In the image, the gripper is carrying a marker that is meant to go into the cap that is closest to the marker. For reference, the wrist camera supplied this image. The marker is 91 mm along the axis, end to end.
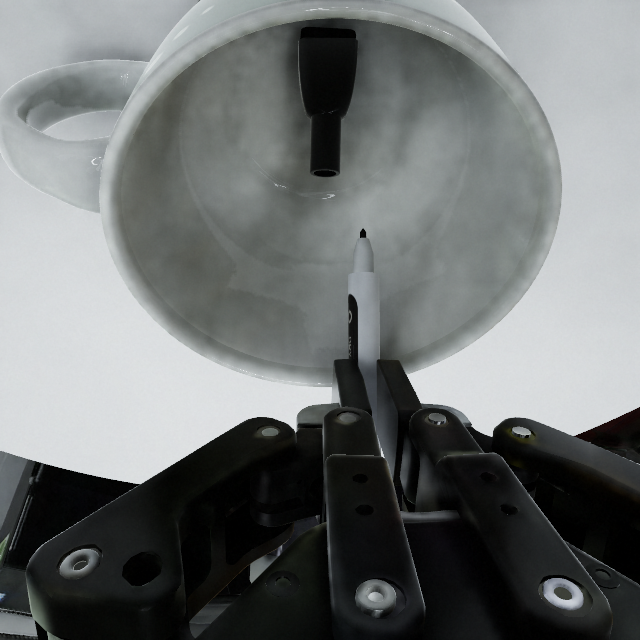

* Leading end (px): x=363, y=227
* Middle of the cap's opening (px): x=324, y=173
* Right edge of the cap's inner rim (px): x=336, y=173
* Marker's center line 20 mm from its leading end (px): x=363, y=287
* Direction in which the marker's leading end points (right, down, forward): [0.00, -0.99, 0.14]
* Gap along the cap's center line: 17.8 mm
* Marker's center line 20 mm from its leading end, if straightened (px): x=361, y=288
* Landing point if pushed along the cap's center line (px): x=364, y=173
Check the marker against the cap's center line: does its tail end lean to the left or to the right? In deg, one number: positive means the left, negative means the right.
-1
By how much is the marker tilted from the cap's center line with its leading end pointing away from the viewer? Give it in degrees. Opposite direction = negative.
7
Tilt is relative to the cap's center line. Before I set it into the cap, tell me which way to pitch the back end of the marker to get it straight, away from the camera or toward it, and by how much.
Away from the camera by 7°
